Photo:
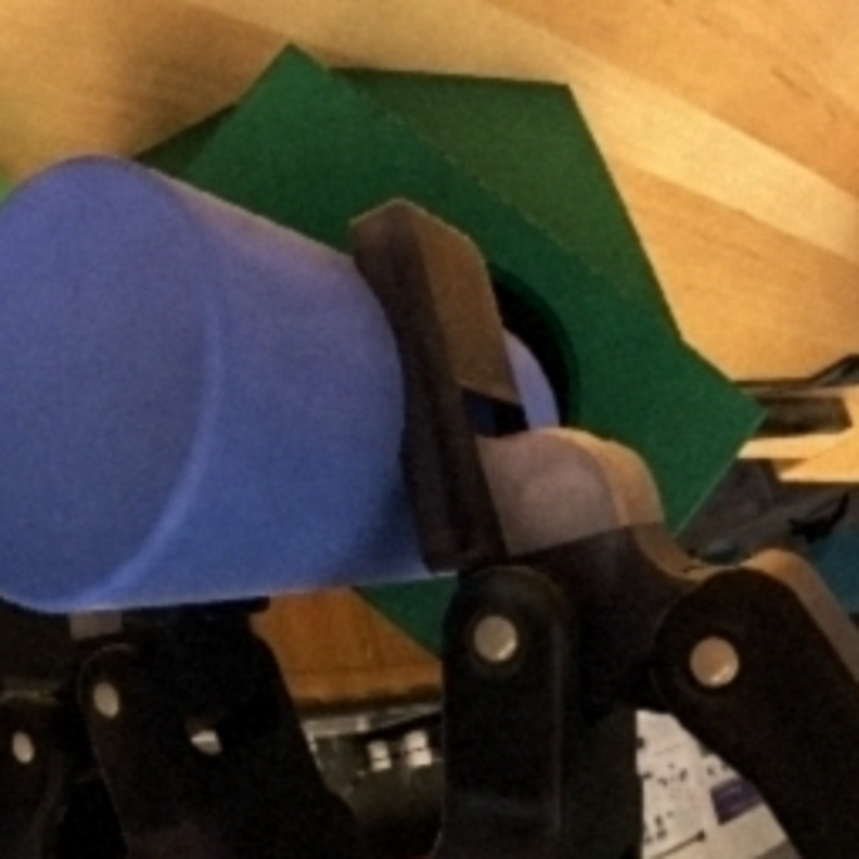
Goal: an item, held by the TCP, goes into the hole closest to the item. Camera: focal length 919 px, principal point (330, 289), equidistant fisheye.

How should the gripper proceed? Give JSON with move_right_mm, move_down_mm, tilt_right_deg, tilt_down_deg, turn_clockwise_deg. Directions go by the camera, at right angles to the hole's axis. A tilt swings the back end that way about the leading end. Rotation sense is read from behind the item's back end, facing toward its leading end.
{"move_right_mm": 1.1, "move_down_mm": -7.8, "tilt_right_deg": 25, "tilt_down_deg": 6, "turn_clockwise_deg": 0}

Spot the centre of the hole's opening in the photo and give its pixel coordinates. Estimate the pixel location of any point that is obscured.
(444, 392)

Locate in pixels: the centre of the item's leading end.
(437, 442)

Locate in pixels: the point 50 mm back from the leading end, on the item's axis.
(225, 401)

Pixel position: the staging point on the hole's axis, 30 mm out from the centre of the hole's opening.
(443, 383)

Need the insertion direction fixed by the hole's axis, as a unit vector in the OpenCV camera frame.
[0.13, 0.15, 0.98]

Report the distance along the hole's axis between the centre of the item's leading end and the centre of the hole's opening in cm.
Can't tell exactly when looking along the axis: roughly 0.20 to 1.80 cm. A side view would settle it.

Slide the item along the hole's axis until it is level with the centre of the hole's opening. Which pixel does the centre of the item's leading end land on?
(437, 441)
